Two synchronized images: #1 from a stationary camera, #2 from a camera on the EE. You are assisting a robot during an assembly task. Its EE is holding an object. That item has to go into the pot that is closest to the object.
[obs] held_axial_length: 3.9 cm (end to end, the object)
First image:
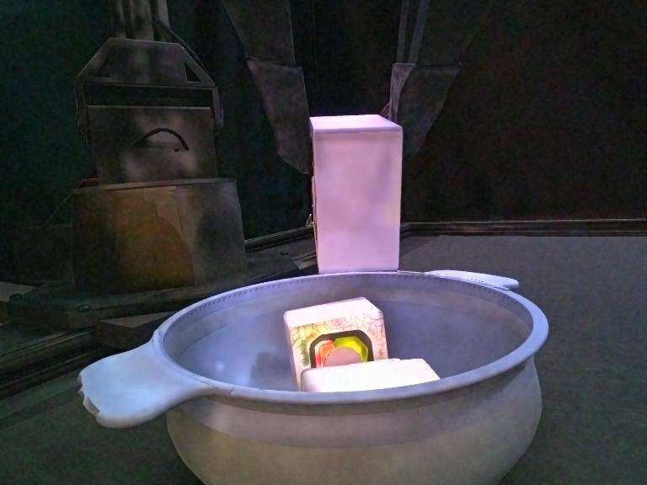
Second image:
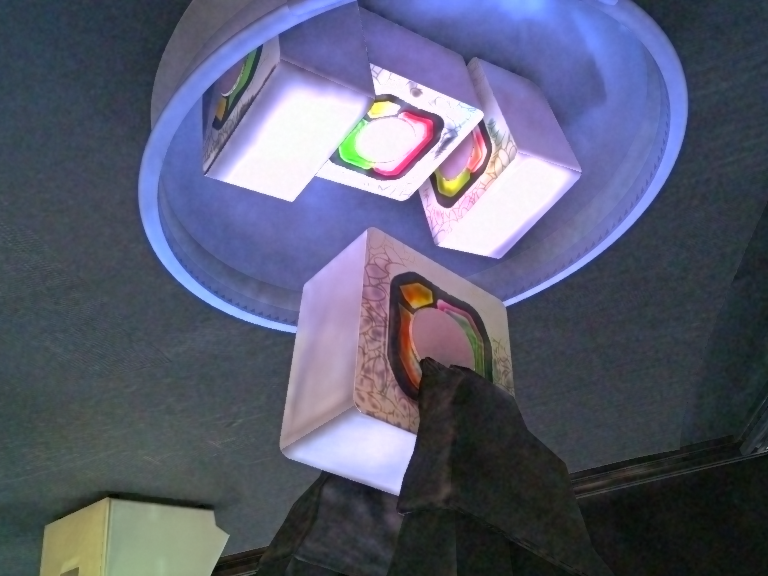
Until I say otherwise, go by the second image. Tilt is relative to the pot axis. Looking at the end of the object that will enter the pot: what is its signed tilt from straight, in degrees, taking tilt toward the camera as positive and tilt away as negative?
-9°

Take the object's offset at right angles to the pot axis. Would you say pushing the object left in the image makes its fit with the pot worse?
Yes

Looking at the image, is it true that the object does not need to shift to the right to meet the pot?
No

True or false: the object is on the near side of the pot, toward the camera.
True

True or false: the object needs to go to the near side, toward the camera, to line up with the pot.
False

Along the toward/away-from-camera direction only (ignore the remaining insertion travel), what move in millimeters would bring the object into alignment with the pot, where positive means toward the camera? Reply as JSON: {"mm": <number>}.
{"mm": -2.2}

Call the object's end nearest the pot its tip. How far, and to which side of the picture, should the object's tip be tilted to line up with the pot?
10° to the left

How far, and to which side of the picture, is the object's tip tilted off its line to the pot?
10° to the right
